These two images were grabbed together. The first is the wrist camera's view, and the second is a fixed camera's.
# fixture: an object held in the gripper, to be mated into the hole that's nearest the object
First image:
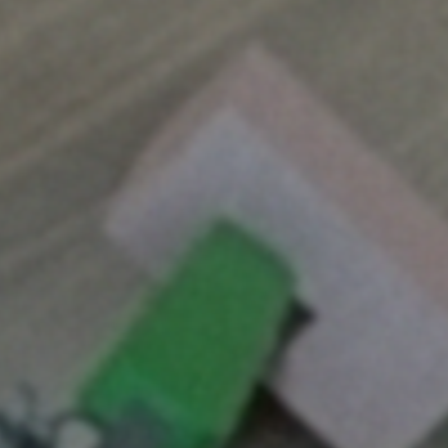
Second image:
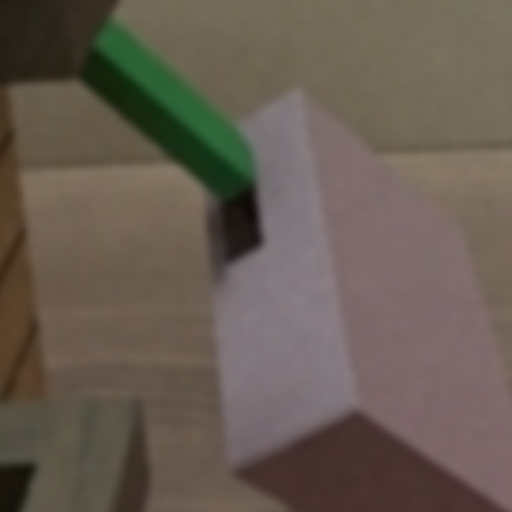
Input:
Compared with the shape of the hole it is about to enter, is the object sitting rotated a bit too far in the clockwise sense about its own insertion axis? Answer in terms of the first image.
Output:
No

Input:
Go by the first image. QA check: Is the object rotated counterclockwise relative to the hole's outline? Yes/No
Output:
Yes

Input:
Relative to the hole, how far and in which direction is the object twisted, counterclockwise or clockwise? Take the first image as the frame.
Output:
It's twisted 7° counterclockwise.

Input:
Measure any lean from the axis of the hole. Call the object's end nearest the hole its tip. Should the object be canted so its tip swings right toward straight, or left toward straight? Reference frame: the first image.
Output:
Left

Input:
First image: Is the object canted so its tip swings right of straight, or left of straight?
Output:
Right

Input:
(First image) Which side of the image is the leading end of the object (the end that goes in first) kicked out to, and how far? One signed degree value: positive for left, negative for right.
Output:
-4°

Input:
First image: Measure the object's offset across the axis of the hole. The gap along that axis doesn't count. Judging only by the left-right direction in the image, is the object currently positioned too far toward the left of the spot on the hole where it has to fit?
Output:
Yes

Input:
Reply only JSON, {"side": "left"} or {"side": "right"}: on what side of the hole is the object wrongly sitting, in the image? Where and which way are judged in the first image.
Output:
{"side": "left"}

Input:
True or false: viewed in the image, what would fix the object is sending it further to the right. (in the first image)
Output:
True

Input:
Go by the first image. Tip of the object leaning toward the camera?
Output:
No

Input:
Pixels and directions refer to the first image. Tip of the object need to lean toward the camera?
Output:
Yes

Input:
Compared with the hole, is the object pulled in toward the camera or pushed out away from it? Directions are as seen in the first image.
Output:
Pulled in
